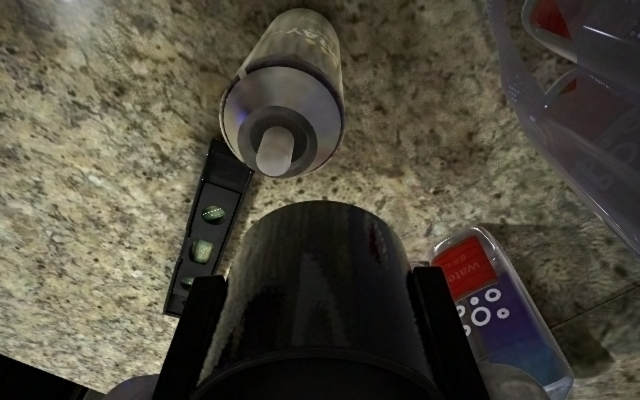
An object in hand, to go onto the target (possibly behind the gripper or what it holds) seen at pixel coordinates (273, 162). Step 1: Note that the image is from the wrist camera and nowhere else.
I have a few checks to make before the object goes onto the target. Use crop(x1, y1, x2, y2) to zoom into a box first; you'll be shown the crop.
crop(120, 20, 500, 400)
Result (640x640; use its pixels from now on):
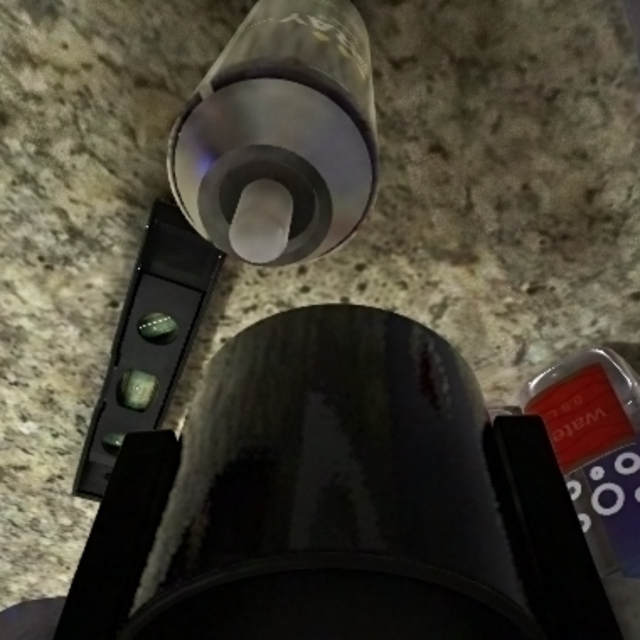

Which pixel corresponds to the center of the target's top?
(257, 240)

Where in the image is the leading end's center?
(338, 431)

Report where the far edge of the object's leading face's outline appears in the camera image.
(321, 533)

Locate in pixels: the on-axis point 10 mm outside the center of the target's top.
(251, 266)

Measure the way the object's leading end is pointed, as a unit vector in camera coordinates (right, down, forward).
[0.01, -0.48, 0.87]

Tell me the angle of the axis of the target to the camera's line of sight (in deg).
30 deg

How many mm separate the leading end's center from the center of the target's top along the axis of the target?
33.9 mm

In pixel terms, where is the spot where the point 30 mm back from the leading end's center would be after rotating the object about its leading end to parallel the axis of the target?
(335, 592)

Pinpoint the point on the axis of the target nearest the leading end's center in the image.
(233, 344)

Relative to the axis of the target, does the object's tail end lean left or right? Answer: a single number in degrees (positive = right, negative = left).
-1

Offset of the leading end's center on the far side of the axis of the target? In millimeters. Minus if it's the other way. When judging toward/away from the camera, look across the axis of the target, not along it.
17.2

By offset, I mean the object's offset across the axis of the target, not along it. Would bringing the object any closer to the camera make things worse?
No

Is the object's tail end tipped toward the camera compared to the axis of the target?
yes

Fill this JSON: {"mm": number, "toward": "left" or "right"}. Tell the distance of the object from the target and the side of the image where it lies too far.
{"mm": 18.9, "toward": "right"}

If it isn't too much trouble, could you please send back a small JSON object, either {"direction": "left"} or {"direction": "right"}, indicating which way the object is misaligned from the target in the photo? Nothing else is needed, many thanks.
{"direction": "right"}
